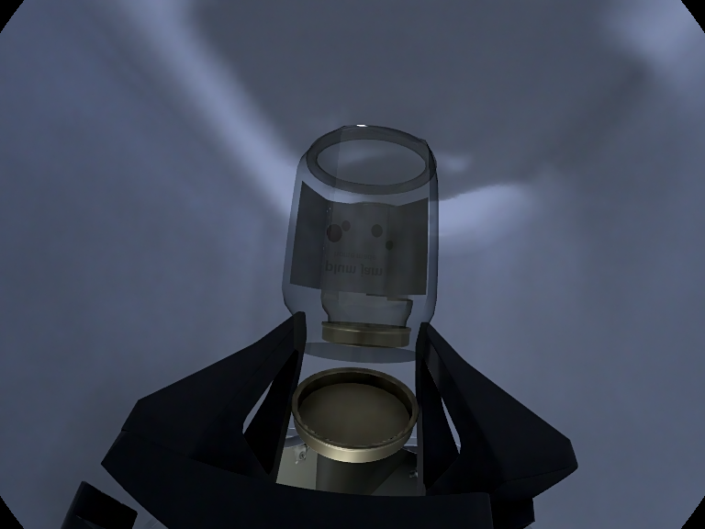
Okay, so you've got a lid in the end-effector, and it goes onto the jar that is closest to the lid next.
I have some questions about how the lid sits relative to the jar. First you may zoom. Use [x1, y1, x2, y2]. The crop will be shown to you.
[230, 260, 490, 520]
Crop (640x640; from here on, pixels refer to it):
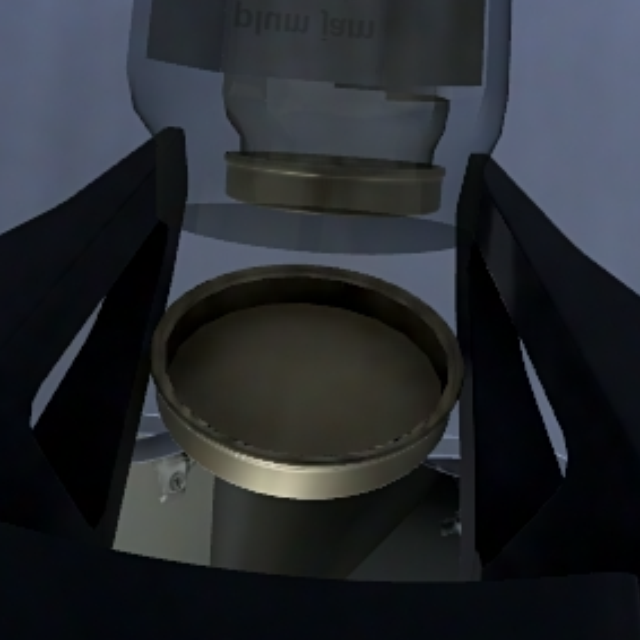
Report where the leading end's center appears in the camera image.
(308, 346)
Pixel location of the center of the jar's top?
(315, 224)
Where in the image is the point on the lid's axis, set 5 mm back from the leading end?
(305, 370)
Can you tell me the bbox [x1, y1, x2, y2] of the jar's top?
[155, 202, 475, 254]
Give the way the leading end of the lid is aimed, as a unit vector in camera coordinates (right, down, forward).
[0.06, -0.97, -0.22]
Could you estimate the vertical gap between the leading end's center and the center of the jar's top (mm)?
21.2 mm
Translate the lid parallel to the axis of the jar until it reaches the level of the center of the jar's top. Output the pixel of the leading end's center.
(319, 211)
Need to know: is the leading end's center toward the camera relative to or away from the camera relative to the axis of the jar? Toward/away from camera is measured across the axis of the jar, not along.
away
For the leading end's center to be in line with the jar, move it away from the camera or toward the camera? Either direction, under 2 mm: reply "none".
toward
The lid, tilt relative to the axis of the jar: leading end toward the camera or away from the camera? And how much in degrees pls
toward, 22°
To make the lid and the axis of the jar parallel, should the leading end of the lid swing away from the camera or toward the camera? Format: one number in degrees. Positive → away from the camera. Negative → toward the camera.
22
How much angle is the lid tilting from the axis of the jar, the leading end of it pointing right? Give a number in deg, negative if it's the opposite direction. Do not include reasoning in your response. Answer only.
0
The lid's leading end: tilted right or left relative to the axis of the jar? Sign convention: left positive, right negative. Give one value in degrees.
0
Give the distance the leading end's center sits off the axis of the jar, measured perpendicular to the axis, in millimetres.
14.0 mm
